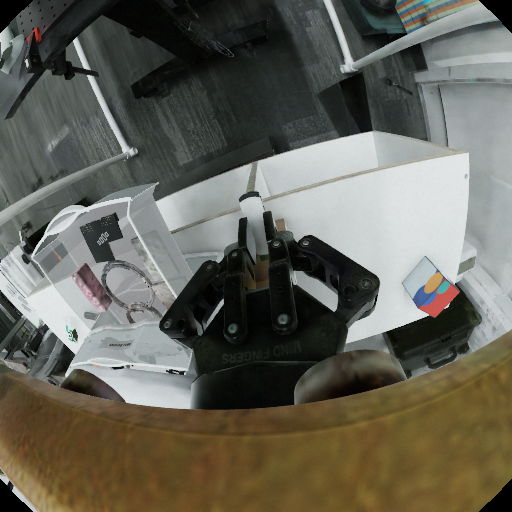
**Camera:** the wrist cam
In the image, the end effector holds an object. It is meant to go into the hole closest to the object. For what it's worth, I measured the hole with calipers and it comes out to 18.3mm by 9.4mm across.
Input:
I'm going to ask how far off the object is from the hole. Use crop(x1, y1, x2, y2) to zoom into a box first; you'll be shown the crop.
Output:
crop(210, 180, 310, 280)
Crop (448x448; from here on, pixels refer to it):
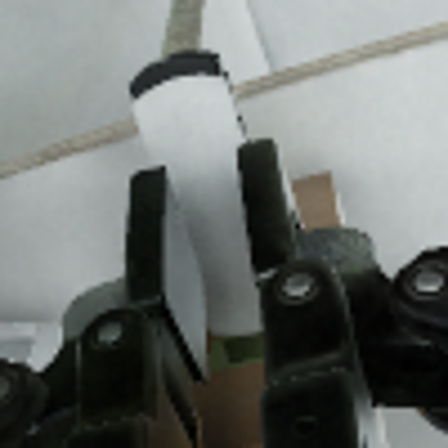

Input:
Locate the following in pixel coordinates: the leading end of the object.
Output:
(259, 331)

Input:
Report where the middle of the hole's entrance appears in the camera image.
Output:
(266, 342)

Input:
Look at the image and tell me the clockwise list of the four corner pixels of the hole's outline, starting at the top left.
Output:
(221, 340), (310, 318), (313, 344), (220, 367)

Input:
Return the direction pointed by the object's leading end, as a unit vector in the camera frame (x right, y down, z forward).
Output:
[0.30, 0.87, 0.40]

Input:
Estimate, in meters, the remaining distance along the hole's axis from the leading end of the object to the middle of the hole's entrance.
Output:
0.0018 m

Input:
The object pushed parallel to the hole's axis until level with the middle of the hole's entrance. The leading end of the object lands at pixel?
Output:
(262, 338)

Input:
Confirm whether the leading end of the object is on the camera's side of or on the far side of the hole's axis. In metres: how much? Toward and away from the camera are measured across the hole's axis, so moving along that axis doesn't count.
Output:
Far side, 0.0018 m

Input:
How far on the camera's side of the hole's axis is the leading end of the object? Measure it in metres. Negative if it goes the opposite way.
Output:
-0.0018

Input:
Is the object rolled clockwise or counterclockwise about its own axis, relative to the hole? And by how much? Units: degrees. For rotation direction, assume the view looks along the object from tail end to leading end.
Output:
Counterclockwise, 0.5°

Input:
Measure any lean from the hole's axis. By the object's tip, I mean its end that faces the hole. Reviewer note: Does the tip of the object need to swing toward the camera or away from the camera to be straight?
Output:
The tip needs to swing 6.9° away from the camera.
